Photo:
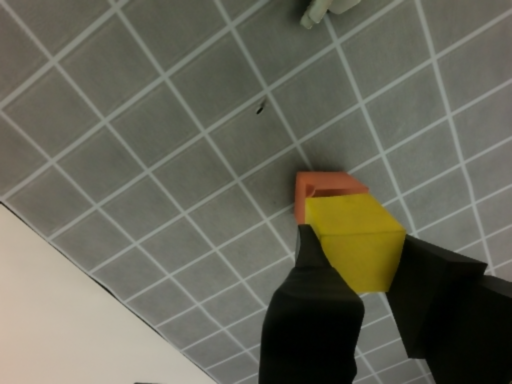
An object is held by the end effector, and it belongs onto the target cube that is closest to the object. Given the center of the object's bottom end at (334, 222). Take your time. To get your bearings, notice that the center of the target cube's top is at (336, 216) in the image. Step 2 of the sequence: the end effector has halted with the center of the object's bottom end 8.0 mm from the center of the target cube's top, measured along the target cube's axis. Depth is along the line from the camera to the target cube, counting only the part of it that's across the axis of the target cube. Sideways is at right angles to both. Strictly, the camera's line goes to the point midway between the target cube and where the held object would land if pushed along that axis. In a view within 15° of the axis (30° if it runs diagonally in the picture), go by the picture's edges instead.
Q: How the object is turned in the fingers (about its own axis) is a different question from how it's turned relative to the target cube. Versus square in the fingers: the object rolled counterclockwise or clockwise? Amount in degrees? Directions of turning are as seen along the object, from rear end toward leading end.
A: 6.0 degrees counterclockwise
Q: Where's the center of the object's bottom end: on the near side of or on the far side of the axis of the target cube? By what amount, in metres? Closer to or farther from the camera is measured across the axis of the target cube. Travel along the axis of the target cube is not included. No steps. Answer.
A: 0.0023 m to the near side
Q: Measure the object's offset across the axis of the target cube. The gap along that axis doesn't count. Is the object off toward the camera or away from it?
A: toward
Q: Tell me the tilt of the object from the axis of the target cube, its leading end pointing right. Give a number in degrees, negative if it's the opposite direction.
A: +4.8
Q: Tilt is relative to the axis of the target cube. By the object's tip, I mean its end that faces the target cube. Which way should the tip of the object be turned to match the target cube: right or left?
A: Left
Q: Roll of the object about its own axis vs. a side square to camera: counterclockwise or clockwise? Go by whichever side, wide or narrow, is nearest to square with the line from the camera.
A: Clockwise
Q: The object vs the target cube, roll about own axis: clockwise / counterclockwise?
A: Counterclockwise
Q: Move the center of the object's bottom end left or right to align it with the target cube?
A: Right
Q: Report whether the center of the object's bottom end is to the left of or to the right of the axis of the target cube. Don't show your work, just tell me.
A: Left
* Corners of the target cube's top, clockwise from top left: (308, 189), (370, 187), (360, 239), (304, 241)
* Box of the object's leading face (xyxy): [304, 192, 369, 249]
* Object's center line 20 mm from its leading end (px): (346, 244)
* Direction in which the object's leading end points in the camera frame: [0.04, -0.40, 0.91]
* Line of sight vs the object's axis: 34.9 degrees
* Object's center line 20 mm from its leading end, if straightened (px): (349, 243)
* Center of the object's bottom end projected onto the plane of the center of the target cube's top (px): (330, 216)
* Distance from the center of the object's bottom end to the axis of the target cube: 0.0037 m
